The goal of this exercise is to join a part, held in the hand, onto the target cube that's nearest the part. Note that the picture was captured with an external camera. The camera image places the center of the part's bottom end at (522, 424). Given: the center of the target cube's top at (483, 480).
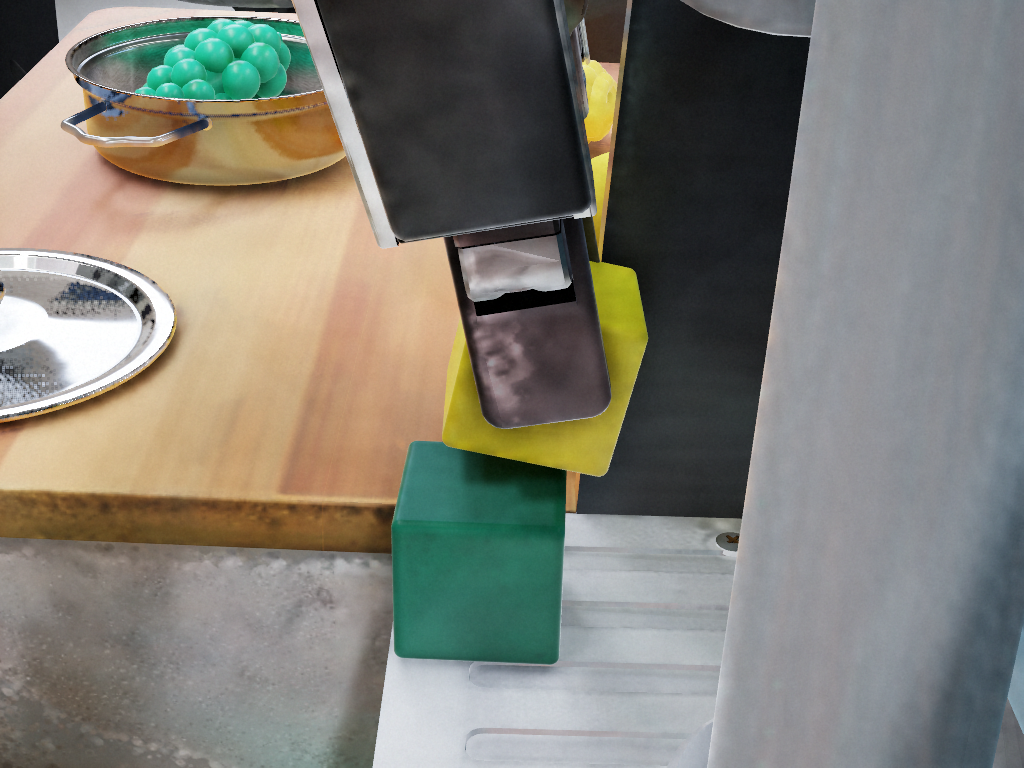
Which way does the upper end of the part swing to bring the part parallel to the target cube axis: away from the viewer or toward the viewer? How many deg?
1° toward
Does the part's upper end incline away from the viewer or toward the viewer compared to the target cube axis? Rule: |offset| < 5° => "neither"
neither
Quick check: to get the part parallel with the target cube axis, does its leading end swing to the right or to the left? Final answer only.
right
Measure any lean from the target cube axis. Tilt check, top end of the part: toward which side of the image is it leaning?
Right
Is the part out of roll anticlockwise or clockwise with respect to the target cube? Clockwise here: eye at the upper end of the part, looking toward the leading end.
anticlockwise
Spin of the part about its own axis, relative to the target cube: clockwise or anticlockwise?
anticlockwise
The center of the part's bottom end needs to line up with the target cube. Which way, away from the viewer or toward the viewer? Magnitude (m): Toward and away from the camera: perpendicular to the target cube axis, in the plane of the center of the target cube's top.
0.0119 m toward
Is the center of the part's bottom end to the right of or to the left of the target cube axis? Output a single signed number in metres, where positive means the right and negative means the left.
+0.0065
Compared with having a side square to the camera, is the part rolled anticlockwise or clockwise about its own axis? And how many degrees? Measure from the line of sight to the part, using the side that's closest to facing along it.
7° anticlockwise
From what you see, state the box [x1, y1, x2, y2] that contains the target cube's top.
[391, 434, 567, 531]
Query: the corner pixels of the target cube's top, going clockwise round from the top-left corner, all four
(410, 434), (567, 443), (565, 531), (391, 521)
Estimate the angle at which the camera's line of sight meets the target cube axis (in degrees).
58
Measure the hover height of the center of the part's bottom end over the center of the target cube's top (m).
0.0050
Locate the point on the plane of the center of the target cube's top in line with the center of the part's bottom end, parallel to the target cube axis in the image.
(521, 448)
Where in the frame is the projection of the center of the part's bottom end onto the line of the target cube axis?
(484, 456)
